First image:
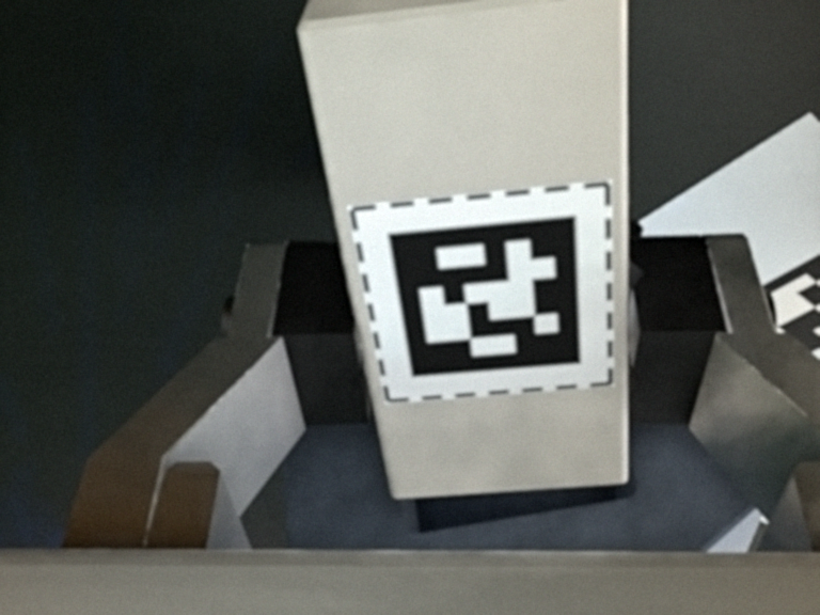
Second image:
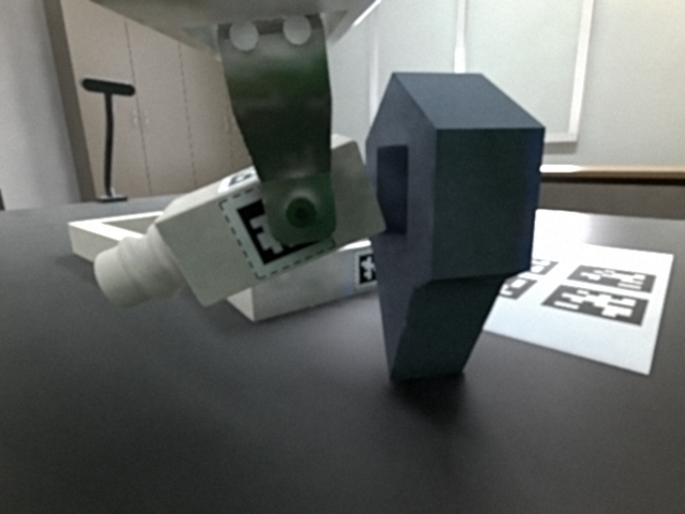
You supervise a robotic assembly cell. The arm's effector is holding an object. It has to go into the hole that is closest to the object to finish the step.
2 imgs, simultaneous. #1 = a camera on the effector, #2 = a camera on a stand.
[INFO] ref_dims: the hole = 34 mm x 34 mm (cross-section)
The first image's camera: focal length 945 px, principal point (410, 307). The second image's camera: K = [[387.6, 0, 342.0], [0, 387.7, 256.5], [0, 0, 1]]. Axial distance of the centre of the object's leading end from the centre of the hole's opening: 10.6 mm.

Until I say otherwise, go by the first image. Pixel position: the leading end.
(503, 415)
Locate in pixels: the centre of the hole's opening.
(501, 412)
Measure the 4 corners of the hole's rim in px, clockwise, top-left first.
(381, 339), (586, 303), (641, 496), (405, 535)
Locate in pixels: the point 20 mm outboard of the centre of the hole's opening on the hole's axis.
(493, 342)
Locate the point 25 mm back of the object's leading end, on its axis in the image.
(488, 266)
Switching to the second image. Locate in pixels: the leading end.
(360, 178)
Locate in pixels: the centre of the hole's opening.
(390, 195)
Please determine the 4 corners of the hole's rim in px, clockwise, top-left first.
(376, 146), (408, 143), (406, 254), (376, 234)
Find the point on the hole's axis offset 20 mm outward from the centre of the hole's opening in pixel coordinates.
(333, 198)
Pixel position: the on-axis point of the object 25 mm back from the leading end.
(292, 207)
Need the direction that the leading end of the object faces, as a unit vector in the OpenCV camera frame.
[0.92, -0.39, 0.05]
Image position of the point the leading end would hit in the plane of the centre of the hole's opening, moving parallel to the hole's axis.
(390, 177)
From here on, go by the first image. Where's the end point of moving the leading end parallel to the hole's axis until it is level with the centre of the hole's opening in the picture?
(507, 449)
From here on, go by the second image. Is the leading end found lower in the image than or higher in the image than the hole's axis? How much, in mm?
6.2 mm higher
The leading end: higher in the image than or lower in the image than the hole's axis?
higher
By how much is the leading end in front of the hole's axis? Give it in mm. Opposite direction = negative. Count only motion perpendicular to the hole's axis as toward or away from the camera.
0.8
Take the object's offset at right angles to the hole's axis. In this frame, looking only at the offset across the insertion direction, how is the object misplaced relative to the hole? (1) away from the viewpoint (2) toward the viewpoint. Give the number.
2
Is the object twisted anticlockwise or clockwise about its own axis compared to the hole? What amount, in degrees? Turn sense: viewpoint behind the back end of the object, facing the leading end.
6° clockwise
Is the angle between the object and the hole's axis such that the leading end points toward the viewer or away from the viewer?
toward
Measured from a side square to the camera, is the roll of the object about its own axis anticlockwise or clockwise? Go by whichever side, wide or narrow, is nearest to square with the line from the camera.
clockwise
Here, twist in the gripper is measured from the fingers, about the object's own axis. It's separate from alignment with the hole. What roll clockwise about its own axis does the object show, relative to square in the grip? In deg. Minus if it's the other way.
-1
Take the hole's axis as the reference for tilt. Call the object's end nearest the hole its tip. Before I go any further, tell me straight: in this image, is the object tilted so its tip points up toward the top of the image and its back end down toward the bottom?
Yes
